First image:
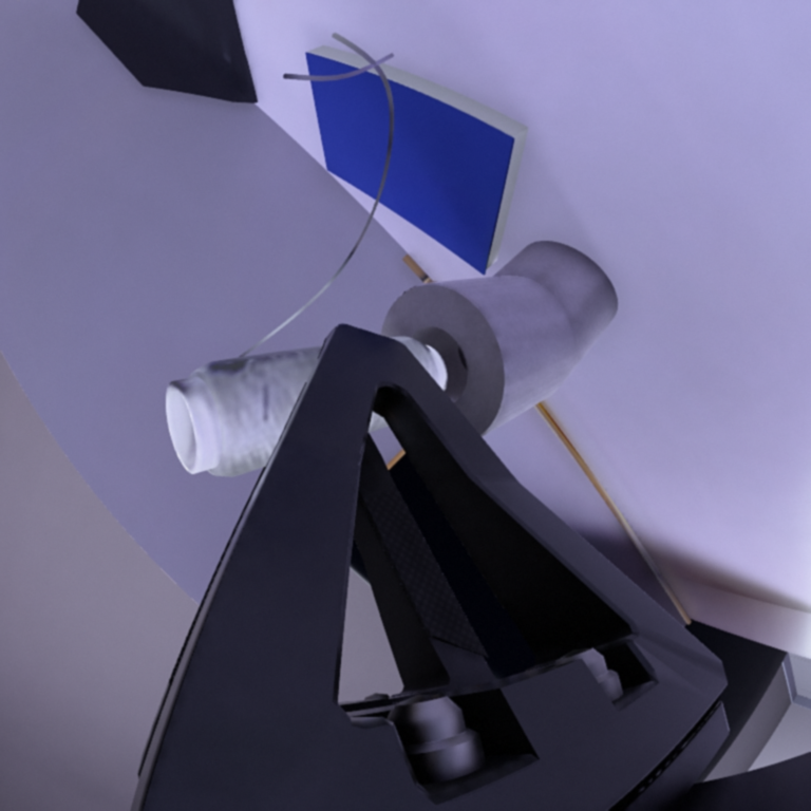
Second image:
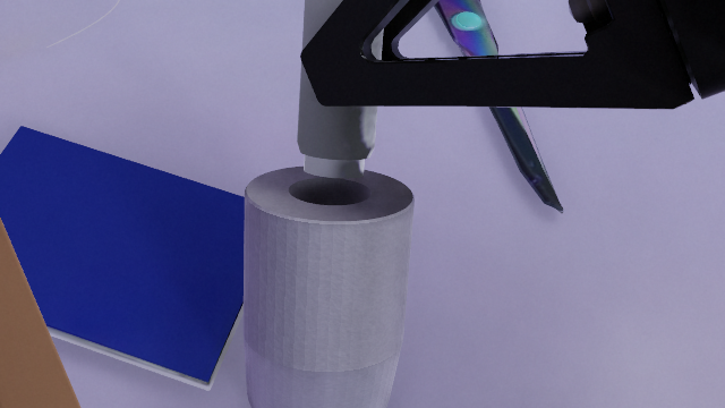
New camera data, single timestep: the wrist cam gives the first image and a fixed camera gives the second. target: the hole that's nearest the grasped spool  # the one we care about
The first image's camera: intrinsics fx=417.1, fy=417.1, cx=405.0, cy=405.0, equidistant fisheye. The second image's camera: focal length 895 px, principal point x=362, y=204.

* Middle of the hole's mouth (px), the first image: x=434, y=366
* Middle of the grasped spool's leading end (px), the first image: x=422, y=374
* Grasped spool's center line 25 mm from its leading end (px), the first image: x=342, y=391
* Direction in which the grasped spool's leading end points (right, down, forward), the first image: [0.66, -0.19, 0.73]
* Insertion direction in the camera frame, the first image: [0.70, -0.28, 0.65]
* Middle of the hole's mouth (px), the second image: x=330, y=191
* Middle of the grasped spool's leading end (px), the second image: x=333, y=172
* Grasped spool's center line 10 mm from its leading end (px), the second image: x=336, y=131
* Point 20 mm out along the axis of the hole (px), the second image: x=333, y=110
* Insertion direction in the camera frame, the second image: [-0.06, 0.94, 0.34]
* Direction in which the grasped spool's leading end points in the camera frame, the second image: [-0.07, 0.97, 0.22]
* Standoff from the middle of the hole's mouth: 5 mm
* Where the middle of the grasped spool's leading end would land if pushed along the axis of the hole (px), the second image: x=332, y=191
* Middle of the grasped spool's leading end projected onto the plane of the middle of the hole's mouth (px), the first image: x=436, y=369

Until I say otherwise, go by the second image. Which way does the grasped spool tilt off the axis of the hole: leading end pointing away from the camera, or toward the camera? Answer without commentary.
Toward

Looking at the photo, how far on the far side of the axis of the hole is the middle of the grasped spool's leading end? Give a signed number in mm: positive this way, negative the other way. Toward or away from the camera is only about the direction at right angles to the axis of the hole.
0
